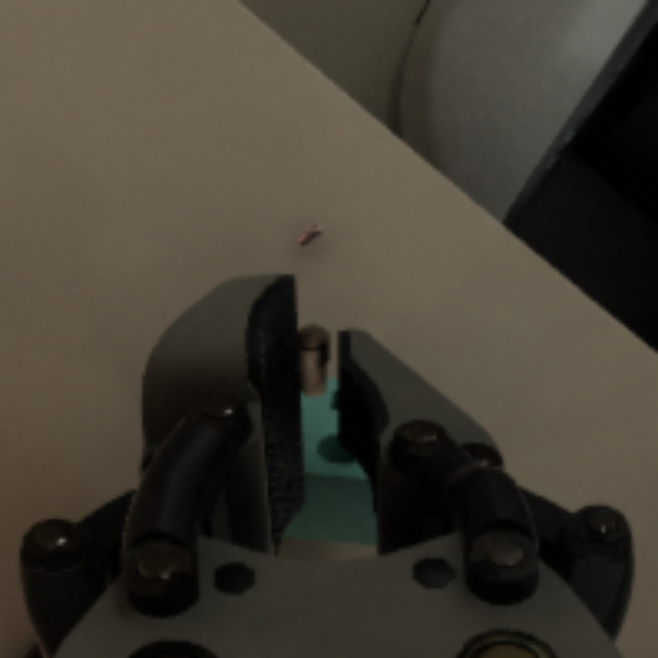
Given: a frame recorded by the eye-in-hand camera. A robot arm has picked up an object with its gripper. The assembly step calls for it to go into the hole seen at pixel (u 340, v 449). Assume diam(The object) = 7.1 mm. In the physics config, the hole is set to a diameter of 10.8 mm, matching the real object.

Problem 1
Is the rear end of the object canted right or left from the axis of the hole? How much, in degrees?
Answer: 3° left
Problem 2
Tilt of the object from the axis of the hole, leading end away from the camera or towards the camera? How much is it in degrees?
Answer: 0°
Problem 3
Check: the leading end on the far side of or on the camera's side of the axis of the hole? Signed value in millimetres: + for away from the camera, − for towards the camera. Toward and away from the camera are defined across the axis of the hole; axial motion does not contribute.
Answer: 0
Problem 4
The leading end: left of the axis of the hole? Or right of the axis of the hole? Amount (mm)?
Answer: 7 mm left
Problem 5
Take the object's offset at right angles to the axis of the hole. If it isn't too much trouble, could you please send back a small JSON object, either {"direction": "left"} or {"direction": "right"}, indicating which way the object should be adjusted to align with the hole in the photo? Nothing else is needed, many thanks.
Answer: {"direction": "right"}
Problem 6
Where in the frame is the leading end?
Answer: (313, 391)
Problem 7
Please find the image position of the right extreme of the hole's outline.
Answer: (364, 450)
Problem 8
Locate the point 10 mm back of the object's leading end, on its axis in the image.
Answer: (312, 355)
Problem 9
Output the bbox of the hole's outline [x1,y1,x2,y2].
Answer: [317, 434, 364, 464]
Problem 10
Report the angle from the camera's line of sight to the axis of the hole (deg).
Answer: 47
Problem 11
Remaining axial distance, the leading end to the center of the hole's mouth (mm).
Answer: 18 mm
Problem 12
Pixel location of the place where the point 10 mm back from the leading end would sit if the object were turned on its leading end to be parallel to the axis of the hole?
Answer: (315, 355)
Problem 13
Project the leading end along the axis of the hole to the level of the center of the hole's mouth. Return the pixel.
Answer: (310, 448)
